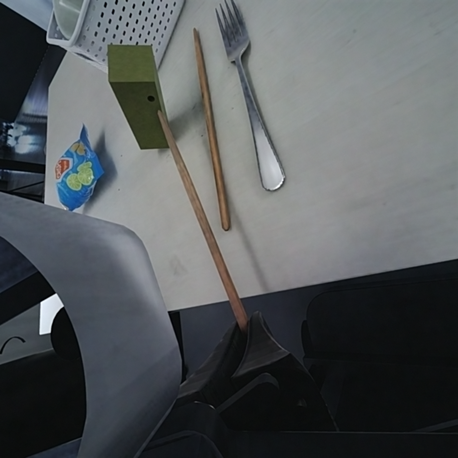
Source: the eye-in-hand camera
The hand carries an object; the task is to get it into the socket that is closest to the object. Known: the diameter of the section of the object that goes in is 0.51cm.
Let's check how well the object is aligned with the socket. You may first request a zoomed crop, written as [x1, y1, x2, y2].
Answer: [110, 60, 210, 160]
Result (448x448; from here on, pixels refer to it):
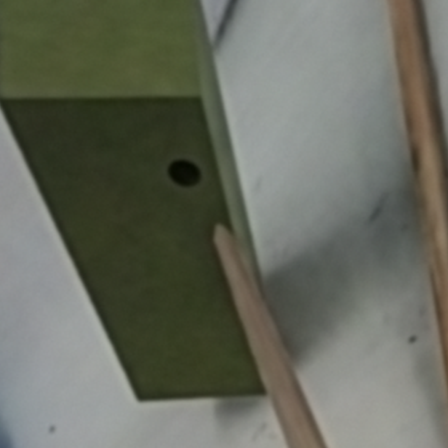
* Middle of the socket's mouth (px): [184, 173]
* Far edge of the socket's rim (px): [186, 186]
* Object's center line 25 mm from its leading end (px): [256, 319]
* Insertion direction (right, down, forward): [-0.15, -0.96, 0.23]
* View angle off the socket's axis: 44°
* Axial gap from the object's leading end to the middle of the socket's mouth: 0.0088 m
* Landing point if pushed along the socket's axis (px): [216, 190]
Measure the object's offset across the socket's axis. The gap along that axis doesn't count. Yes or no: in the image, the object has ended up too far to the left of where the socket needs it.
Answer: No
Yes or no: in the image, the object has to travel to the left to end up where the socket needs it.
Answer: Yes
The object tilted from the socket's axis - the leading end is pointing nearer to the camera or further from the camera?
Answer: Further
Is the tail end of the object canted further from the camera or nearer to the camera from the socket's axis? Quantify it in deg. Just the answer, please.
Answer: 9° nearer
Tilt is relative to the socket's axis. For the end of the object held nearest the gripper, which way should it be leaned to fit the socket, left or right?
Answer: left
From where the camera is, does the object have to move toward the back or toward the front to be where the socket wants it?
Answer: front
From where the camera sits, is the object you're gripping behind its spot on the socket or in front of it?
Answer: Behind
